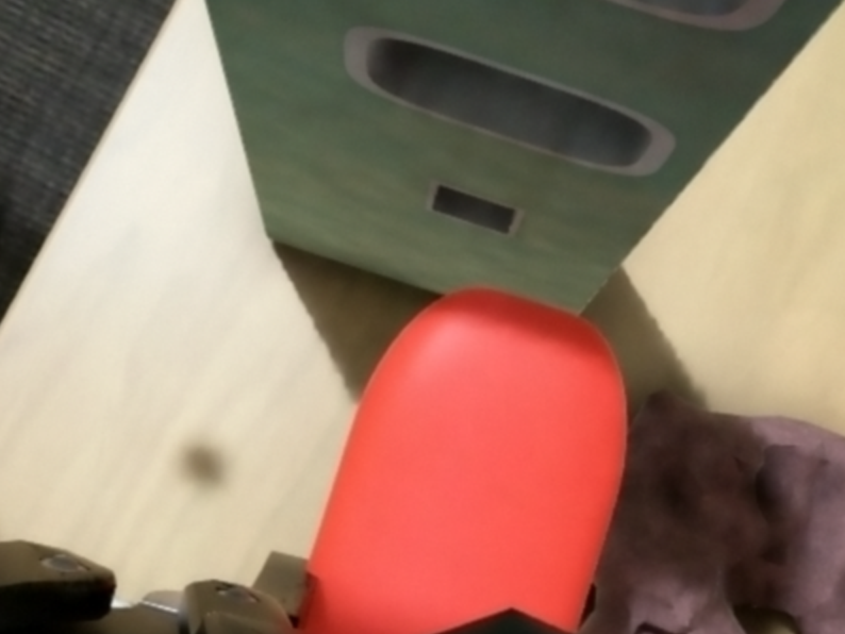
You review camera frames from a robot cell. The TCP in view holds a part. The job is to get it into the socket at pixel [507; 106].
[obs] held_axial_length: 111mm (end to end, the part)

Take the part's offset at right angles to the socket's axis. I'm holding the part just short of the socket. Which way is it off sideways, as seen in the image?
Right.

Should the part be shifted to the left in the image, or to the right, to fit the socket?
It should be shifted to the left.

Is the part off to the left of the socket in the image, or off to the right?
It's off to the right.

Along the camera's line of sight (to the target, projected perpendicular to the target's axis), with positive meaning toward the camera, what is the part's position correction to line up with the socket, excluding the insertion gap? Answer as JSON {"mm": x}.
{"mm": 13.6}

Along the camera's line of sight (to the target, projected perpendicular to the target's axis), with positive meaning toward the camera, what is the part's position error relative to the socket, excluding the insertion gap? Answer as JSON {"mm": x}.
{"mm": -13.6}

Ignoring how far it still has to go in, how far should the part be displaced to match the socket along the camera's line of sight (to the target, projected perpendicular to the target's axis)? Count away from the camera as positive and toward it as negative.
-13.6 mm

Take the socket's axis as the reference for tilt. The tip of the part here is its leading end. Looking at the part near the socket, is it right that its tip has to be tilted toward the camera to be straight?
No

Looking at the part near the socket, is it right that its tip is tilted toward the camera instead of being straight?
Yes

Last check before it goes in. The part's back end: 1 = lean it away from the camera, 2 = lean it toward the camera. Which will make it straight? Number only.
2
